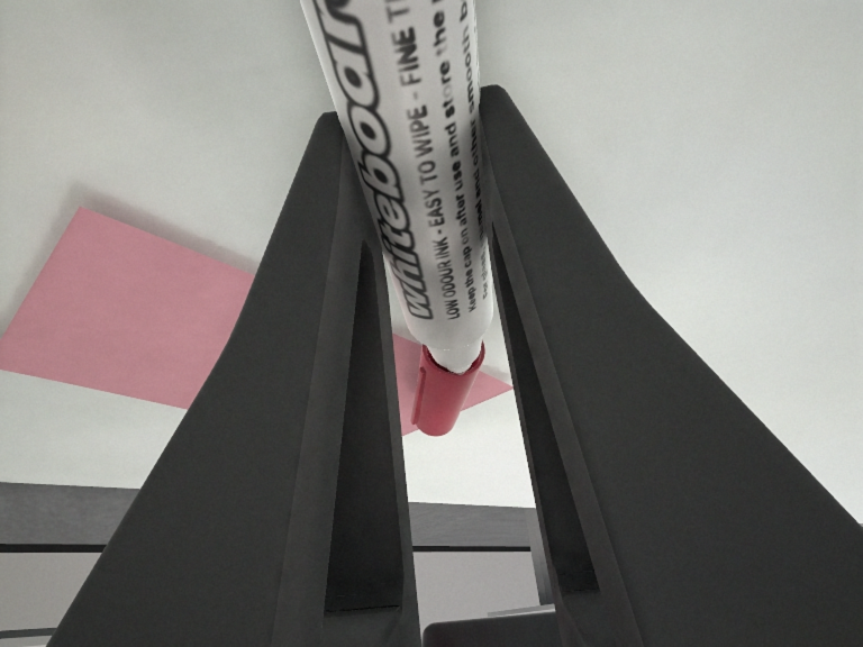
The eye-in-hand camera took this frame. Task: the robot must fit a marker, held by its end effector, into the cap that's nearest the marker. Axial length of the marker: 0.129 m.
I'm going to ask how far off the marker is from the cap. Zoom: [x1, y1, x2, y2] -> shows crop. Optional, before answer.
[360, 290, 550, 480]
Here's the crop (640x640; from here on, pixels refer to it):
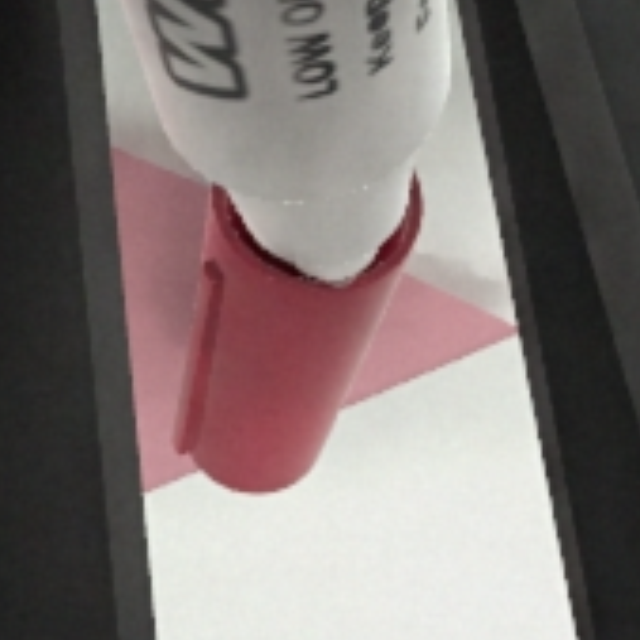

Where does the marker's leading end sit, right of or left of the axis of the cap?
right

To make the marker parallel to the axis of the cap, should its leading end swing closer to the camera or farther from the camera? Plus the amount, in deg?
closer, 4°

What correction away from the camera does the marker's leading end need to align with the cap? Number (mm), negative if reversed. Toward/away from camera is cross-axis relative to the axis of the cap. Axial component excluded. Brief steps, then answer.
Leading end at x=341, y=281, cap at x=318, y=194
Gap along the axis ≈ 4.5 mm
Pushed straight in, it lands at x=331, y=311
Its miss has a component of 107.4 px closer to the camera
Scale that way ≈ 12.26 px/mm
Offset = 107.4 / 12.26 = 8.8 mm
Answer: 8.8

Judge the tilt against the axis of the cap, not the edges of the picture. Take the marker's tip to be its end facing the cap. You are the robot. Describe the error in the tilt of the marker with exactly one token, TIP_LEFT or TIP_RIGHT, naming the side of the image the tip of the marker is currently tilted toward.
TIP_RIGHT
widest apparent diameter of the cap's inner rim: 190 px
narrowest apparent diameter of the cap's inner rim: 161 px
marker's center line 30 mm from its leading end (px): x=292, y=25
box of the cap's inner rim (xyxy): [225, 115, 411, 279]
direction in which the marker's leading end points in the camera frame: [0.13, 0.53, 0.83]
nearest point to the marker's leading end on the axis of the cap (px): x=327, y=162
